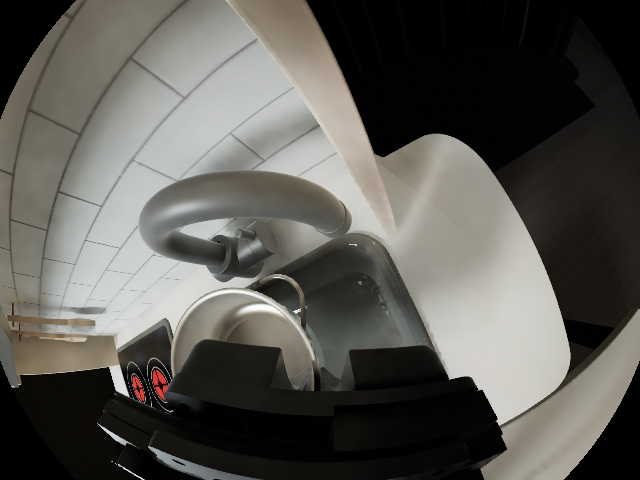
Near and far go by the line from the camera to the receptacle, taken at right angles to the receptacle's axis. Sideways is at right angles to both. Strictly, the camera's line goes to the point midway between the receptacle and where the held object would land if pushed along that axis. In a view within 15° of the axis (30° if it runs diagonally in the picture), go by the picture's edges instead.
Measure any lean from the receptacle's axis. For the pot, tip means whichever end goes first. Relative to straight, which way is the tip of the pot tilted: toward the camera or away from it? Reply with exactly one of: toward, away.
away

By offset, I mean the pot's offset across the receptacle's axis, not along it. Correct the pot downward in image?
Yes

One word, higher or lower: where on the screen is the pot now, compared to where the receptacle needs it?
higher

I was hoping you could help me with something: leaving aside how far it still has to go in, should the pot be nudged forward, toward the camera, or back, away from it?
forward

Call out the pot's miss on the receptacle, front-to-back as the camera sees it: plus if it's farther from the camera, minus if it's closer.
+8.9 mm

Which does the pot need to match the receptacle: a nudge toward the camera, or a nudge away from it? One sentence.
It needs a nudge toward the camera.
